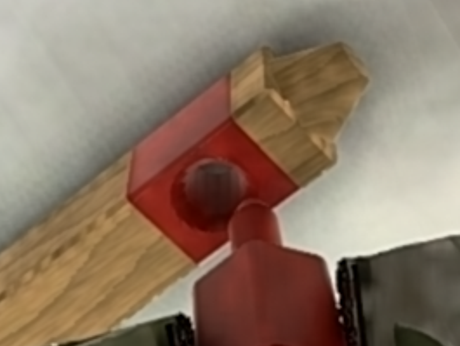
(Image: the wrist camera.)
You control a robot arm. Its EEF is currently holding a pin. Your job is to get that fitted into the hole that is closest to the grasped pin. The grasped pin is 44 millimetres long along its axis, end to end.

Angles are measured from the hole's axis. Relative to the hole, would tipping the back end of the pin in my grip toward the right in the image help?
No
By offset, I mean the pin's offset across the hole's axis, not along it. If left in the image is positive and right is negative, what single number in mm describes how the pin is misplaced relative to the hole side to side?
-5.1 mm
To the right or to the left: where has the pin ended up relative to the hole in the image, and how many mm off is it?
To the right, 5.1 mm
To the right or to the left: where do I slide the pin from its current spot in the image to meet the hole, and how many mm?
To the left, 5.1 mm
